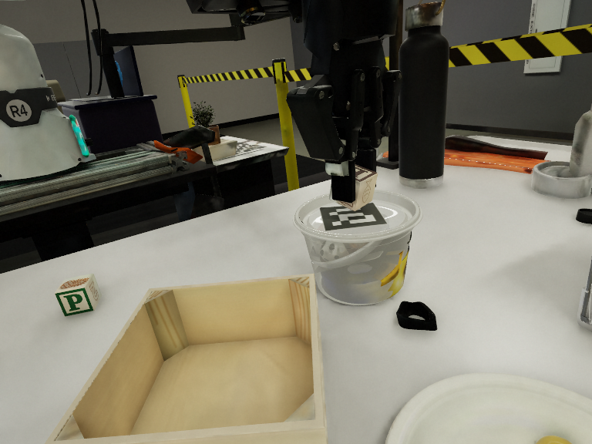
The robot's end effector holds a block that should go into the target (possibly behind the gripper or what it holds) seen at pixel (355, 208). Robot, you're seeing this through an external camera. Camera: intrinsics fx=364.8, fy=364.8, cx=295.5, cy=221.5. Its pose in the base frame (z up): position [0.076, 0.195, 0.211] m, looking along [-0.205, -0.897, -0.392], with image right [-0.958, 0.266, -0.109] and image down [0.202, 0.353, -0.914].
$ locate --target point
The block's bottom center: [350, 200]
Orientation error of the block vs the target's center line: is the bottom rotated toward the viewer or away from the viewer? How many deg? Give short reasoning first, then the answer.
If it were straight, the block would be seen about 70° from end-on
It's seen about 62° from end-on
Its top leans 70 - 62 = 8° toward the viewer, so its bottom points away from the viewer
Answer: Away, 8°

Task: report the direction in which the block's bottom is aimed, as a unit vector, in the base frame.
[0.14, -0.20, -0.97]

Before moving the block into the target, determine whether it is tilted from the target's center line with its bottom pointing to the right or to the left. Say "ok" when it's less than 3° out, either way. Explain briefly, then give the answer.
Bottom at [350, 200]
20 mm back along its center line: [353, 181]
If it were straight, that would be at [349, 180]
The difference has a component of 4.5 px to the right
At about 1.11 px/mm, that's 4.5 / 1.11 = 4.1 mm
Its top leans asin(4.1 / 20) = 12° that way, so its bottom points to the left
Answer: Left

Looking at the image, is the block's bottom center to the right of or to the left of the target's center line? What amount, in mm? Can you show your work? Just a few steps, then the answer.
Bottom at [350, 200], target at [355, 208]
Gap along the axis ≈ 9.1 mm
Pushed straight in, it lands at [350, 209]
Its miss has a component of 4.6 px to the left
Scale that way ≈ 1.07 px/mm
Offset = 4.6 / 1.07 = 4.3 mm
Answer: Left, 4.3 mm

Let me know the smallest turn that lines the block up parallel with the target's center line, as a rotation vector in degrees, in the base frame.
[12, 8, 0]

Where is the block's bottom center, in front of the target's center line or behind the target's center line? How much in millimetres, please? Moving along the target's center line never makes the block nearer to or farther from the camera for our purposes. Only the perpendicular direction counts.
Hard to tell from this view: probably between 9.0 mm in front and 2.0 mm behind. I'd look again from closer, or from another side.

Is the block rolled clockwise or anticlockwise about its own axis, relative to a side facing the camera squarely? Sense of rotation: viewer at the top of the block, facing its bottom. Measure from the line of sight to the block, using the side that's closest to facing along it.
Clockwise
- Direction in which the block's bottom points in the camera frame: [-0.08, 0.84, 0.53]
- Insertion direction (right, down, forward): [0.11, 0.91, 0.39]
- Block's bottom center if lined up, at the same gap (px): [355, 199]
